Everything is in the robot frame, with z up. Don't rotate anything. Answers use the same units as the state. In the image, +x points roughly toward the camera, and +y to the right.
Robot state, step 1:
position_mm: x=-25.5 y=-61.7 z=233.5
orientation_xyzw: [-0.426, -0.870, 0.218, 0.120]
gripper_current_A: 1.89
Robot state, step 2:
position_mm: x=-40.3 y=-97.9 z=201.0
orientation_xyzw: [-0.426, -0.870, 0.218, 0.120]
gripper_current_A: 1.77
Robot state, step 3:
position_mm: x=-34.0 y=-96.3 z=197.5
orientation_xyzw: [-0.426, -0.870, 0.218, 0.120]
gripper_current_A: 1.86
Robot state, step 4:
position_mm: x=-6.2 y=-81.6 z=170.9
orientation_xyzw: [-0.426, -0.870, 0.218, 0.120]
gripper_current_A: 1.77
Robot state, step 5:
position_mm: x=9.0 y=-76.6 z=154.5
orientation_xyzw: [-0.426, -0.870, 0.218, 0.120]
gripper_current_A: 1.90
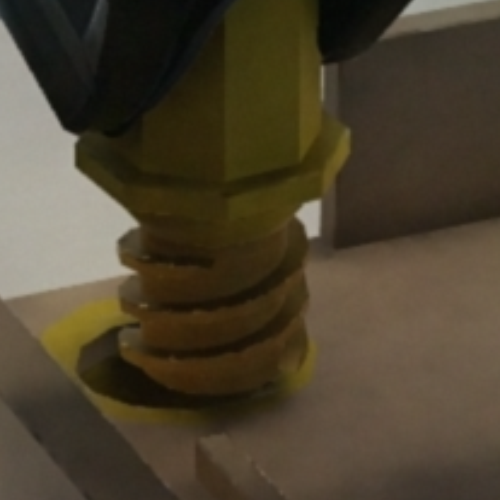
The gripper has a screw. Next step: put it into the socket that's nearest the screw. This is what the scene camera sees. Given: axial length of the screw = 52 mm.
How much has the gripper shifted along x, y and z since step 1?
x=34.5 y=-14.9 z=-79.0

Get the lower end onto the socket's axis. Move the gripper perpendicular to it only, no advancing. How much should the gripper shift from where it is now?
x=-4.7 y=-4.3 z=0.0
